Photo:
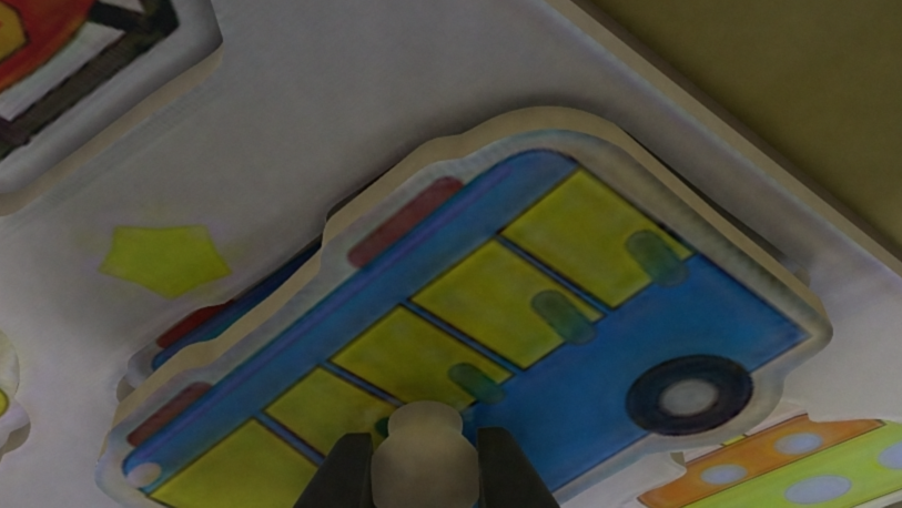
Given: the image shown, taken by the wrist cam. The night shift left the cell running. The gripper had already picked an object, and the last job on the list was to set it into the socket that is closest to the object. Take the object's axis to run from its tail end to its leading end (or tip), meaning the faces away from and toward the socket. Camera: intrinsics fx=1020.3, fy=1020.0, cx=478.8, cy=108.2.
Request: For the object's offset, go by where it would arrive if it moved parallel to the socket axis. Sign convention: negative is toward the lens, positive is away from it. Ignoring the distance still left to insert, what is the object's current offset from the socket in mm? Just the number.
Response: -3

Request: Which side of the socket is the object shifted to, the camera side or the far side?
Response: The camera side, 3 mm.

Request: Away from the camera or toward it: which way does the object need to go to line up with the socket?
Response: away

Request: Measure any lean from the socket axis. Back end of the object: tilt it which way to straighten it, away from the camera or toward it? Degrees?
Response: Away from the camera, 9°

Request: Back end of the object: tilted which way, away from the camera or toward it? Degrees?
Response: Toward the camera, 9°

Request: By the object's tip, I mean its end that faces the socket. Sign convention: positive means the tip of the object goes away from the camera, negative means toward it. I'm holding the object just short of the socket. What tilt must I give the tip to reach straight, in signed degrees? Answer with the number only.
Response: -9
